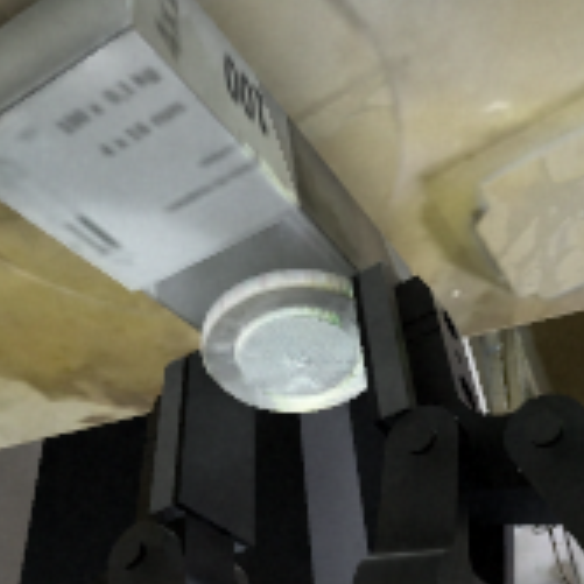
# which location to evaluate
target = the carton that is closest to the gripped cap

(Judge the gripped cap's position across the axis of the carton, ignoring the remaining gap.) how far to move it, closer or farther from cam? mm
farther, 3.9 mm

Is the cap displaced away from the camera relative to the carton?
No

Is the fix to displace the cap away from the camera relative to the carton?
Yes

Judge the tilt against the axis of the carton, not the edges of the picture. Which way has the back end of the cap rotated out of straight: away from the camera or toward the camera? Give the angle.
Toward the camera, 5°

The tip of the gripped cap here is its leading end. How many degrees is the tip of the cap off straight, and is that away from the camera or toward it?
5°, away from the camera

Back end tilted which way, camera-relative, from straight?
Toward the camera.
